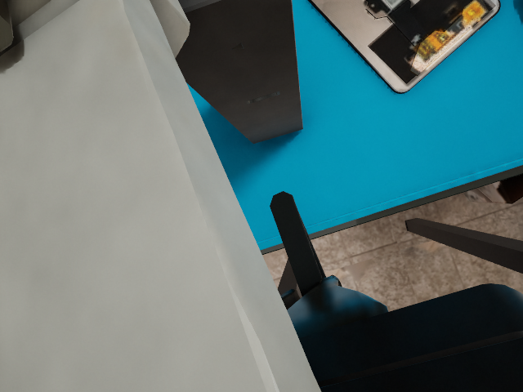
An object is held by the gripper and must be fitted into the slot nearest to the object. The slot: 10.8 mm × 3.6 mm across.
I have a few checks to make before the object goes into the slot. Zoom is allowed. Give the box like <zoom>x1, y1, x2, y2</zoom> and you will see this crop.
<zoom>140, 30, 430, 320</zoom>
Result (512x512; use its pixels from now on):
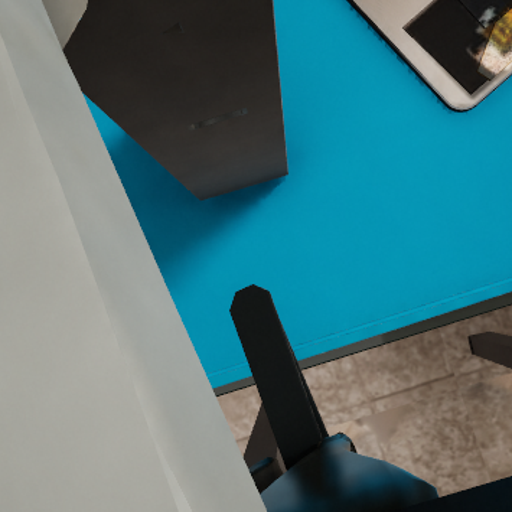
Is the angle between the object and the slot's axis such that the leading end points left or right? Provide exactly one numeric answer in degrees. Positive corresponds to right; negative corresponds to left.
-6
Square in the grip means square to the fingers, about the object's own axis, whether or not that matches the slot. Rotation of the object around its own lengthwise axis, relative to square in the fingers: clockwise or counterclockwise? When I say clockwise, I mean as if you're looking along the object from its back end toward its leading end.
counterclockwise
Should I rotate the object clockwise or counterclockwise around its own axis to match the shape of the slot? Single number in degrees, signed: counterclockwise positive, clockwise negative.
-16
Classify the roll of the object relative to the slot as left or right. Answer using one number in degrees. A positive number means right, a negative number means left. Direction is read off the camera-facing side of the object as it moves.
-16
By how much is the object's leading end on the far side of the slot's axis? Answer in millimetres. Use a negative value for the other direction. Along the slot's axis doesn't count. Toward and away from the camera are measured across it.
0.1
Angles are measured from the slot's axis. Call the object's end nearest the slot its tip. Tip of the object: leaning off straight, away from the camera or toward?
Away
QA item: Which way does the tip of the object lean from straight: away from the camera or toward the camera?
The tip leans 6° away from the camera.
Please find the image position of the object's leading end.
(245, 286)
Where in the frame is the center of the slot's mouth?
(217, 119)
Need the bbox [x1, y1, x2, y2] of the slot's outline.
[190, 109, 243, 129]
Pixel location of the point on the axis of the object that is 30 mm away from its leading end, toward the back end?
(299, 427)
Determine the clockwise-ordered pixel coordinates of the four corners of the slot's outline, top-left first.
(190, 125), (241, 109), (243, 114), (193, 129)
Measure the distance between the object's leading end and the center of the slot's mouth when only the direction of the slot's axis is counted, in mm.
34.6 mm
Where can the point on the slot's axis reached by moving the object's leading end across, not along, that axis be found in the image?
(261, 282)
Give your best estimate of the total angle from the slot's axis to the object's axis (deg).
9 degrees
